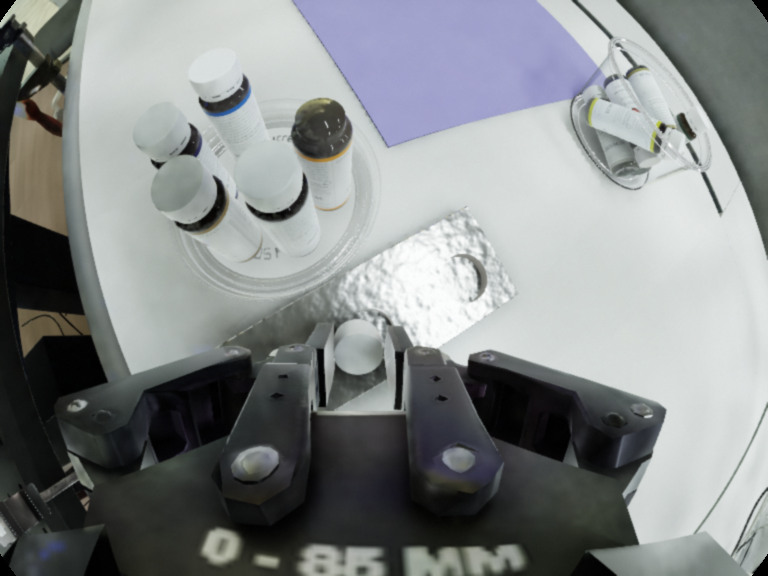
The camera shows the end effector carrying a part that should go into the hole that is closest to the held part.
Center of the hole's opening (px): (369, 335)
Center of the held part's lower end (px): (356, 339)
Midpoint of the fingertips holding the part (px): (358, 345)
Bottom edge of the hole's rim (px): (369, 362)
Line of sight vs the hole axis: 4°
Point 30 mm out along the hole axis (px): (375, 337)
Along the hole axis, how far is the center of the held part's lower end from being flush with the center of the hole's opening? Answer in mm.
Hard to tell when looking along the axis: probably 0 to 14 mm. A side view would help.
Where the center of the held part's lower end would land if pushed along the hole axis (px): (356, 338)
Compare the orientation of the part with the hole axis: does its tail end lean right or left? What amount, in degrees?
3° right
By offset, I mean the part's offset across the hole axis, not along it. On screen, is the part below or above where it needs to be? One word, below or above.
below
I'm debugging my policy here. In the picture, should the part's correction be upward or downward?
Upward
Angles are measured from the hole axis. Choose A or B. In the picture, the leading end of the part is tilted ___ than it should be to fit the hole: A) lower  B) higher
B
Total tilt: 28°
